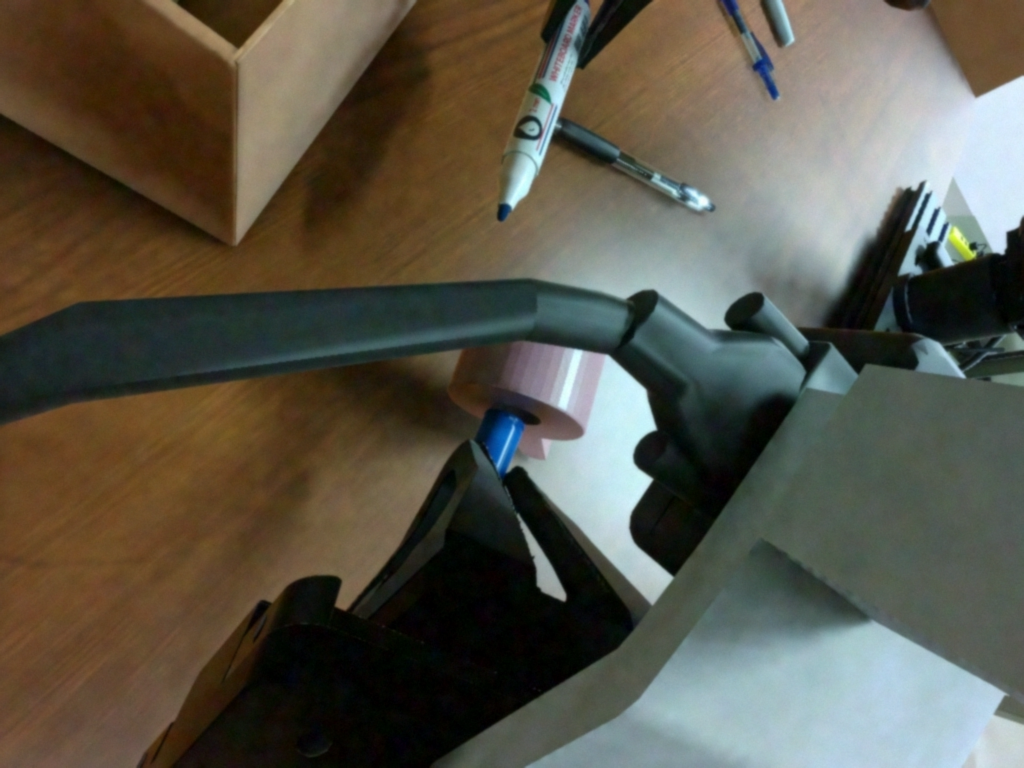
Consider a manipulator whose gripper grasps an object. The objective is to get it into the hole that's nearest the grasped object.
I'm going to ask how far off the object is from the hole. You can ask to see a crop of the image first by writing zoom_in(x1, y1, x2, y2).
zoom_in(450, 360, 560, 470)
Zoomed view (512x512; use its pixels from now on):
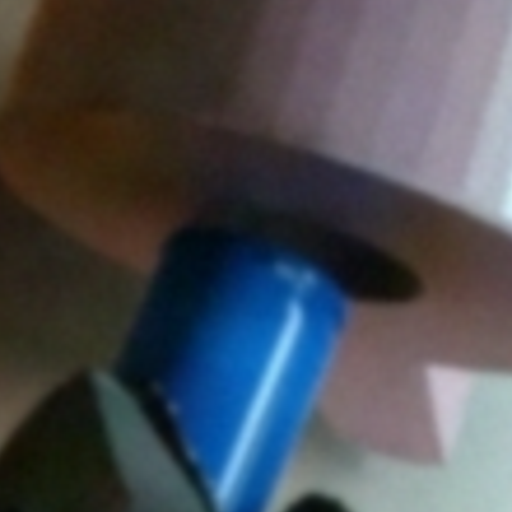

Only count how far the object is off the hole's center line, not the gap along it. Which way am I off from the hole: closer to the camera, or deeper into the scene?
Closer to the camera.

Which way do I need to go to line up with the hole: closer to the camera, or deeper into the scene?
Deeper into the scene.

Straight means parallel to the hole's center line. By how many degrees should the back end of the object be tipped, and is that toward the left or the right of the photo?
4°, toward the right.

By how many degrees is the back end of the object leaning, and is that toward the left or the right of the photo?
4°, toward the left.

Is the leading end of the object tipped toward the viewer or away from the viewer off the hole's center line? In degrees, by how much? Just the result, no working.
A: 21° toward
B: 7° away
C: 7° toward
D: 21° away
B

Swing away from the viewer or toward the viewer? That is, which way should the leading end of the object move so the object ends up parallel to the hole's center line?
toward

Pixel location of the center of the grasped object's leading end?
(255, 277)

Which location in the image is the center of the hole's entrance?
(301, 254)

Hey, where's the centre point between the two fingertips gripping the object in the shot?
(157, 469)

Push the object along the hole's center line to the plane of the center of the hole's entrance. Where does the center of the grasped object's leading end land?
(271, 229)

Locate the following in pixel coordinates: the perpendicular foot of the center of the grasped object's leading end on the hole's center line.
(285, 302)

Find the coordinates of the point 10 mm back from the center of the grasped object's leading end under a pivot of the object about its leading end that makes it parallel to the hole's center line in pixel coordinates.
(214, 401)
